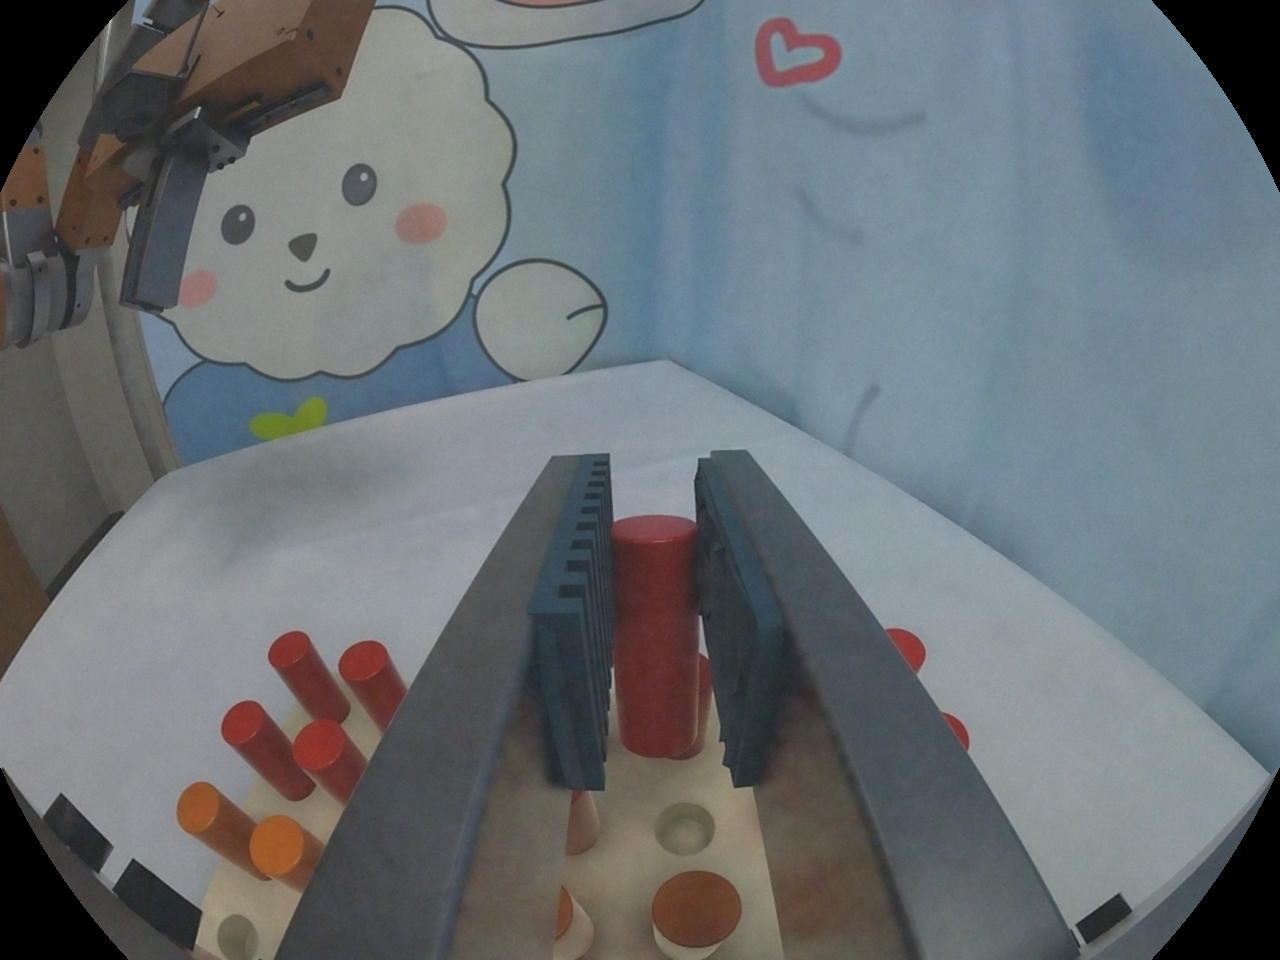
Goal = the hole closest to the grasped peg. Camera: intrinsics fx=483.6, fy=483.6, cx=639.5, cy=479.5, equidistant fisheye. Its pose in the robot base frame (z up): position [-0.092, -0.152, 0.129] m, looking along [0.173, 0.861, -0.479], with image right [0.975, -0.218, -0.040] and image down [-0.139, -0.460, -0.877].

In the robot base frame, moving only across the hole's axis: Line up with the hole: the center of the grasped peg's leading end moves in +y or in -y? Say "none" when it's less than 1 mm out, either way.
-y

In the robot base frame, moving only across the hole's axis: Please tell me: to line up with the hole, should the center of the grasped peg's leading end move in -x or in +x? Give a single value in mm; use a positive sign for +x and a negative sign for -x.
4.0

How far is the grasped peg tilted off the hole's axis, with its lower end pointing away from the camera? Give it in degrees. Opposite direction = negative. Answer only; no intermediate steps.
-18

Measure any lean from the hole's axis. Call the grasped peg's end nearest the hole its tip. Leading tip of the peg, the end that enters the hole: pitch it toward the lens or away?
Away

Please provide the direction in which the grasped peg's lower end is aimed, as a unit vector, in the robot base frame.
[-0.07, -0.30, -0.95]

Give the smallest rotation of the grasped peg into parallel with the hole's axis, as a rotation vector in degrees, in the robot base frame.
[17, -4, 0]

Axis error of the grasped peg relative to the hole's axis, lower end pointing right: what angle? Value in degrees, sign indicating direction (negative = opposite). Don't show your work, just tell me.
1

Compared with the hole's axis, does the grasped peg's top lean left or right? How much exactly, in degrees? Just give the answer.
left, 1°

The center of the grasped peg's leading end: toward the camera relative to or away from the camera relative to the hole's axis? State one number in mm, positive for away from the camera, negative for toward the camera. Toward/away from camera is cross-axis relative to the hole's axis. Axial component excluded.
6.3

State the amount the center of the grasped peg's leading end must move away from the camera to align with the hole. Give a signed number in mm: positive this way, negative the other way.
-6.3

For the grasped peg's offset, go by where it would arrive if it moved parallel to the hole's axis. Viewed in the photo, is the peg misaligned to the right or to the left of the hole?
Left
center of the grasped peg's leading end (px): [657, 734]
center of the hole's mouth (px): [684, 827]
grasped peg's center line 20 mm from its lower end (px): [655, 643]
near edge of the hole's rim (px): [683, 854]
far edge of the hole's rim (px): [684, 801]
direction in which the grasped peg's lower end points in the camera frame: [0.03, 0.98, 0.19]
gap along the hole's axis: 34.4 mm
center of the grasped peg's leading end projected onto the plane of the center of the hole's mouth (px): [659, 804]
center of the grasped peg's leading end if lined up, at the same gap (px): [690, 763]
